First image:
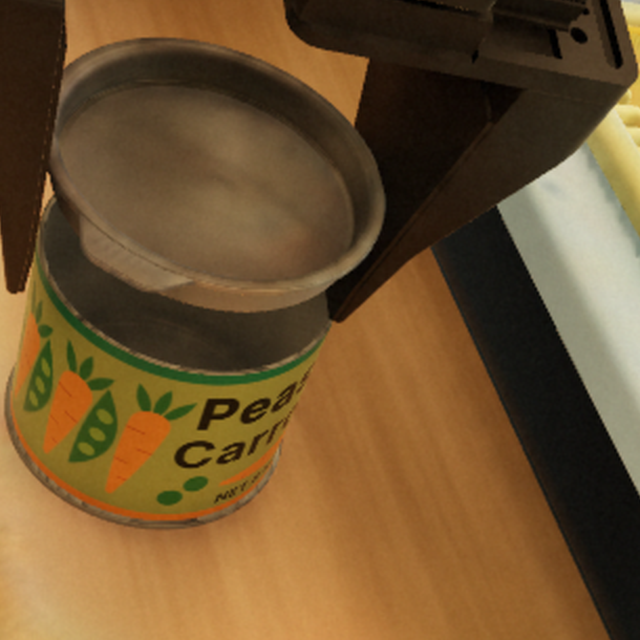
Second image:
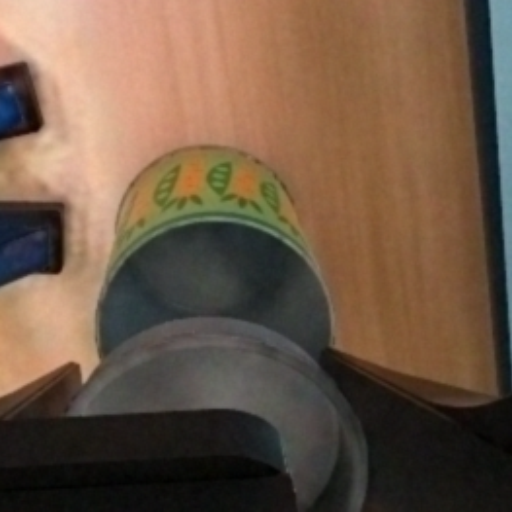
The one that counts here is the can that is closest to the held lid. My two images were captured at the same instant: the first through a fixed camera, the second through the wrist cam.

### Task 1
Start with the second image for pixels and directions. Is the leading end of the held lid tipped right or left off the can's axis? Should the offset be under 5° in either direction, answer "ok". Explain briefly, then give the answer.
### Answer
Leading end at (206, 435)
10 mm back along its center line: (209, 478)
If it were straight, that would be at (208, 476)
The difference has a component of 0.8 px right
At about 4.93 px/mm, that's 0.8 / 4.93 = 0.2 mm
Its tail end leans asin(0.2 / 10) = 1° that way, so its leading end points left
Answer: ok
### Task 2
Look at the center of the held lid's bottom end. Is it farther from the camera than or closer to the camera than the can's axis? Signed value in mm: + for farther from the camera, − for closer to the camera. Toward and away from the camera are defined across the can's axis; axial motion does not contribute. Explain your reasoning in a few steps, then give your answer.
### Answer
The second image: leading end at (206, 435), can at (214, 330)
The first image: leading end at (209, 192), can at (194, 259)
Let g be the gap along the axis, d the offset away from the second image's camera, and s the offset to the right in the second image
s ≈ -3.5 mm
In the second image it looks 20.3 mm out along the axis: 0.58 g + 0.81 d + 0.01 s = 20.3
In the first image it looks 13.0 mm out along the axis: 0.73 g - 0.64 d + 0.22 s = 13.0
Solving: g = 25.1 mm, d = 7.1 mm
Answer: +7.1
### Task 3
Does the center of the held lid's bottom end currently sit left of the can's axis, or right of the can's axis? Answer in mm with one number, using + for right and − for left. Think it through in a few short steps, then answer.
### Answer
Leading end at (206, 435), can at (214, 330)
Gap along the axis ≈ 25.0 mm
Pushed straight in, it lands at (203, 355)
Its miss has a component of 13.1 px left
Scale that way ≈ 3.78 px/mm
Offset = 13.1 / 3.78 = 3.5 mm
Answer: -3.5
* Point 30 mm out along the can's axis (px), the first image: (227, 150)
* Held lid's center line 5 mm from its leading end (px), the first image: (215, 174)
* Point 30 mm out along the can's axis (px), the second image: (222, 424)
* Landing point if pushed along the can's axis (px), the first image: (182, 283)
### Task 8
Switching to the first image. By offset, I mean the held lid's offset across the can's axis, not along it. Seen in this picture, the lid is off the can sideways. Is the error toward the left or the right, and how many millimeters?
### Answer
Toward the left, 0.9 mm
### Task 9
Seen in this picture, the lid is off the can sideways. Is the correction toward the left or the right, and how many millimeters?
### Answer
Toward the right, 0.9 mm
